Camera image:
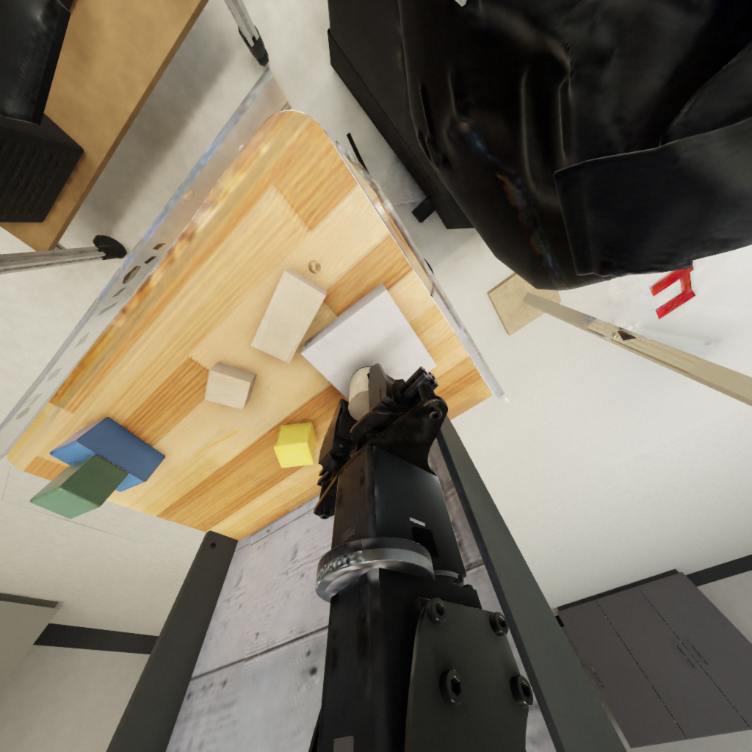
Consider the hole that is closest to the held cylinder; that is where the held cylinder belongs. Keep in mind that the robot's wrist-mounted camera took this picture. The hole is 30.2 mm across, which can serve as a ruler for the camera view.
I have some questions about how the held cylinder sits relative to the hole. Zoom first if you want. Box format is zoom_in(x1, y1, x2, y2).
zoom_in(330, 330, 430, 430)
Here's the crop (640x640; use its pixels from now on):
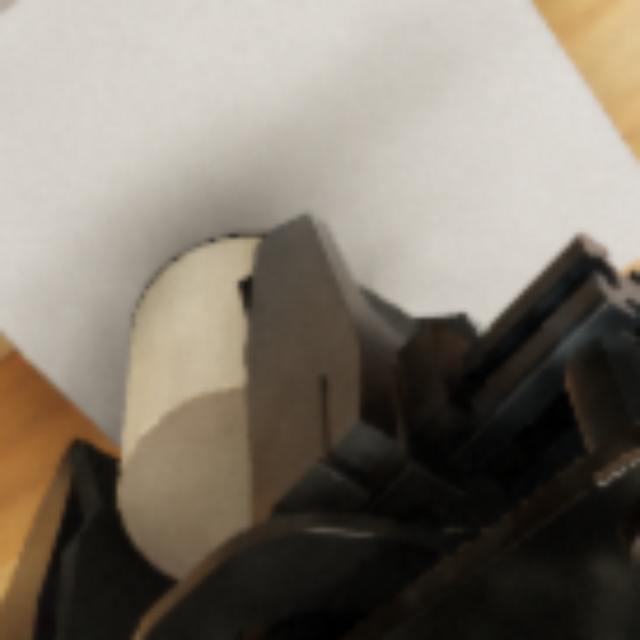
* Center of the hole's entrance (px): [250, 336]
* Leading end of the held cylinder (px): [253, 340]
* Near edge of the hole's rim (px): [235, 233]
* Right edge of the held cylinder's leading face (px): [373, 327]
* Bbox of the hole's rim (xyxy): [130, 232, 368, 432]
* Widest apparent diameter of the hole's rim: 240 px
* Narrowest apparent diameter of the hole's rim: 198 px
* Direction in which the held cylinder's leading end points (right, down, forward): [-0.04, -0.52, 0.85]
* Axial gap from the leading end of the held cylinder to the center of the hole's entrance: 6 mm
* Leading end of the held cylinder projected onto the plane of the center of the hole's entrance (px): [249, 315]
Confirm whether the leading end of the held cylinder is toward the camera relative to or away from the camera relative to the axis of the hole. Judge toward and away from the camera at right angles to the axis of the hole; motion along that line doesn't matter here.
Toward
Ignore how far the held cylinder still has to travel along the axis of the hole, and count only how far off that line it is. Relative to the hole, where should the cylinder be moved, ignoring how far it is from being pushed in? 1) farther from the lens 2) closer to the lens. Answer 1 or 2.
1
